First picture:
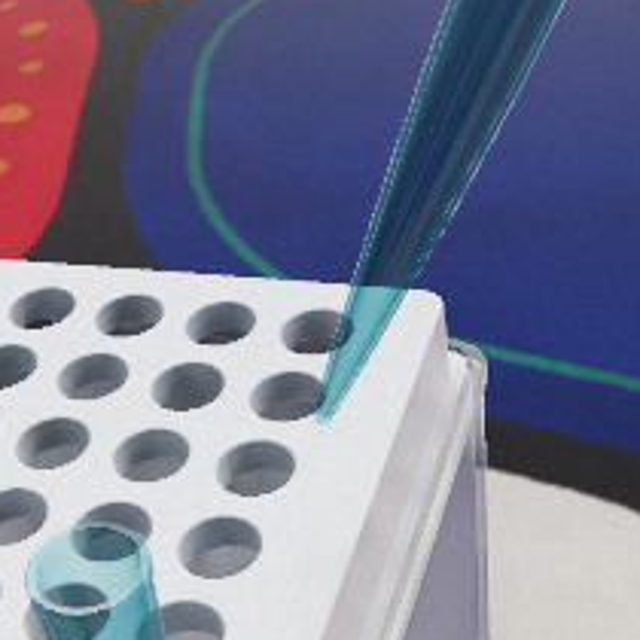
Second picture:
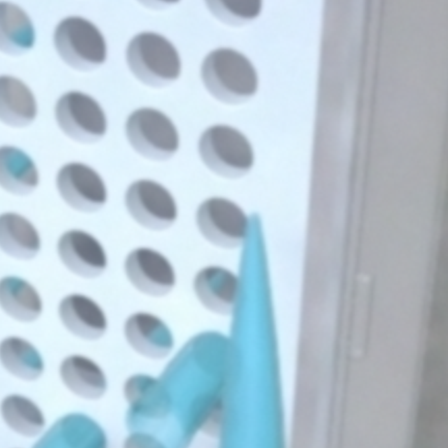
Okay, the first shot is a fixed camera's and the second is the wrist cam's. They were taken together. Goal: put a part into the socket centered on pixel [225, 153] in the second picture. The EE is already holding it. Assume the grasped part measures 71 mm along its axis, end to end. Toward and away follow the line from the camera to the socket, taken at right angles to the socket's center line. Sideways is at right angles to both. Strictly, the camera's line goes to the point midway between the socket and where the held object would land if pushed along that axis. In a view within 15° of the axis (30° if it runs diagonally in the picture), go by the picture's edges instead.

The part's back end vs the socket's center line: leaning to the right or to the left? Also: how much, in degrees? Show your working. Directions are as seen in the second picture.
Leading end at (253, 216)
30 mm back along its center line: (252, 366)
If it were straight, that would be at (145, 334)
The difference has a component of 98.9 px to the right
At about 9.1 px/mm, that's 98.9 / 9.1 = 10.9 mm
Its back end leans asin(10.9 / 30) = 21° that way, so its leading end points to the left
=> Right, 21°
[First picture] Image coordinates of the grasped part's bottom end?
(320, 419)
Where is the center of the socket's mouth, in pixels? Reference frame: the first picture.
(255, 467)
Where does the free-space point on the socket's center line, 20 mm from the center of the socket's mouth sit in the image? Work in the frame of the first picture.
(224, 294)
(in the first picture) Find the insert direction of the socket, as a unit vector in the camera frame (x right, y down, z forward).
[0.17, 0.77, 0.61]
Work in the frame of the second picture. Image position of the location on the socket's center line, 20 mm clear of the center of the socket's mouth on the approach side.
(156, 220)
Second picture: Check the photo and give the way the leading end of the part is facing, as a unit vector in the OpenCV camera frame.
[0.05, -0.61, 0.79]
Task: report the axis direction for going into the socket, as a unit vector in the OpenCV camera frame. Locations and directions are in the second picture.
[0.44, -0.49, 0.75]
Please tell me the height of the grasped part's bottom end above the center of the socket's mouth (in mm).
9.2 mm
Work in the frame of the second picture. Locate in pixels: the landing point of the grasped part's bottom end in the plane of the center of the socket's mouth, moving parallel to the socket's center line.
(282, 185)
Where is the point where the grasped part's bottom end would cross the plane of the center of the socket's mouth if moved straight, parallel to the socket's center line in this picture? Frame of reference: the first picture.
(331, 497)
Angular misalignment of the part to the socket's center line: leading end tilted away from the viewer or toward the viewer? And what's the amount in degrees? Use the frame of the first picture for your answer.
Away, 13°
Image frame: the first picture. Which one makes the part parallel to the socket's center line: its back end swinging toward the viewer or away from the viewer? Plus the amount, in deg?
Away, 13°
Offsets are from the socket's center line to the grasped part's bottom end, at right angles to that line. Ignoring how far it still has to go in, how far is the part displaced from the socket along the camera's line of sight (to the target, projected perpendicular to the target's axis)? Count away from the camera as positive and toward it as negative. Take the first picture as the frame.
-5.6 mm
